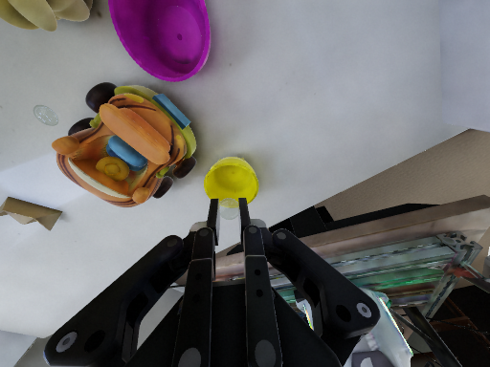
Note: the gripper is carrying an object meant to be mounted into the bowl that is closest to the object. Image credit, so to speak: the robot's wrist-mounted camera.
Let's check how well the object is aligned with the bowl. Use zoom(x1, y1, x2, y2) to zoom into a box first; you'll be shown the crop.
zoom(170, 130, 270, 230)
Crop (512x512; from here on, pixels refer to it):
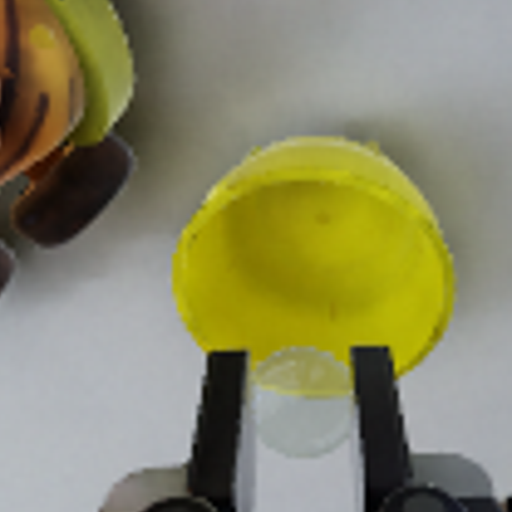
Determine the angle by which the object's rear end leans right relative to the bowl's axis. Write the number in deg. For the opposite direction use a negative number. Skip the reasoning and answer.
+2
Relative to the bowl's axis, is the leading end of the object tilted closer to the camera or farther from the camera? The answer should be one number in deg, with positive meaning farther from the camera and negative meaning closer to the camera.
+25
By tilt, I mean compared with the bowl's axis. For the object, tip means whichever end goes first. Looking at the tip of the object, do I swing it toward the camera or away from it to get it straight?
Toward
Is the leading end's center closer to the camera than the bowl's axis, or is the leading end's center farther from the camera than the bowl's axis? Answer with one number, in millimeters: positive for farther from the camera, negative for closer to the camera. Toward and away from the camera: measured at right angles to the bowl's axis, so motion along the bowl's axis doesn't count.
+7
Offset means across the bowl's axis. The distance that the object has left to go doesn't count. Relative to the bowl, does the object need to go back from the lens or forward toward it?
Forward toward the lens, 7 mm.
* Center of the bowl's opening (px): (313, 296)
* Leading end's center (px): (303, 399)
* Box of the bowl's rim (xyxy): [183, 181, 443, 392]
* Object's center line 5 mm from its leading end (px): (303, 407)
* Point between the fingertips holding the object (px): (303, 388)
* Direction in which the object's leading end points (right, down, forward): [-0.09, -0.16, 0.98]
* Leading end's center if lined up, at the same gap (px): (304, 369)
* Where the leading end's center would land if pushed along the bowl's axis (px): (312, 324)
